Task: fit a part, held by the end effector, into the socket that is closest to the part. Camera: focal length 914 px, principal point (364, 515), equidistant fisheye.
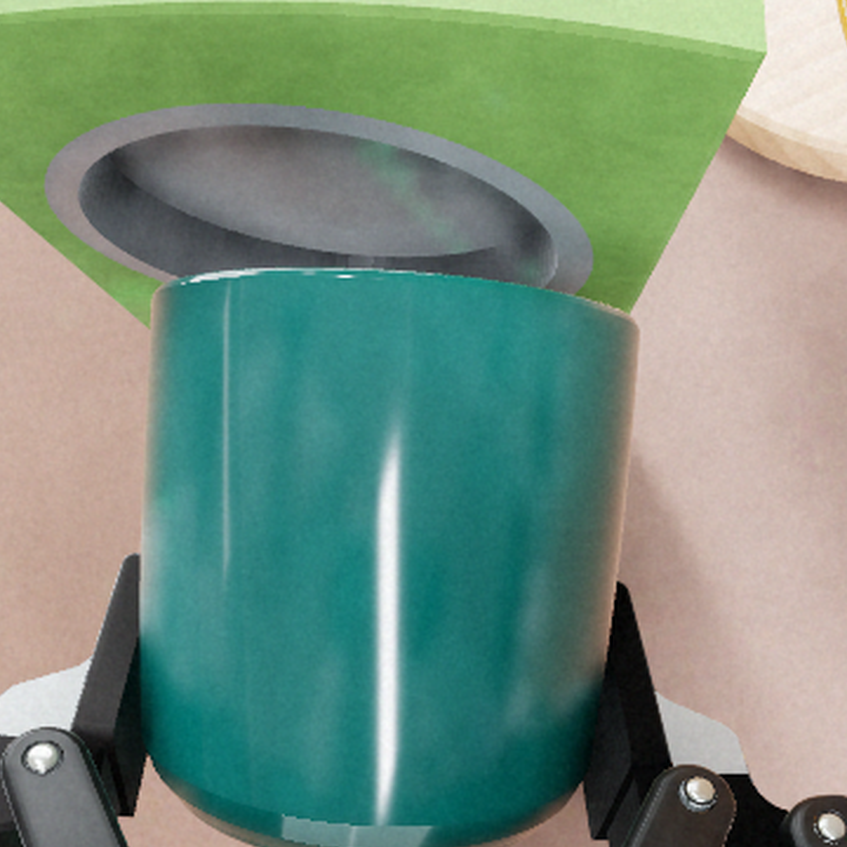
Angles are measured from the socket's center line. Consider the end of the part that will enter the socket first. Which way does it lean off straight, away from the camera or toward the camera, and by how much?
Toward the camera, 10°
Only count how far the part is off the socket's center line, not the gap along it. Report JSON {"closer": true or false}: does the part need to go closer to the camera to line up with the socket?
{"closer": false}
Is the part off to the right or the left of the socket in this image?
The right
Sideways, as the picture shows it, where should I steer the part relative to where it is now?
Further left
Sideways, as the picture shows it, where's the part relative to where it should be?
Too far right
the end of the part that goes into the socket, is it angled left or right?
left
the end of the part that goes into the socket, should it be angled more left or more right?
right
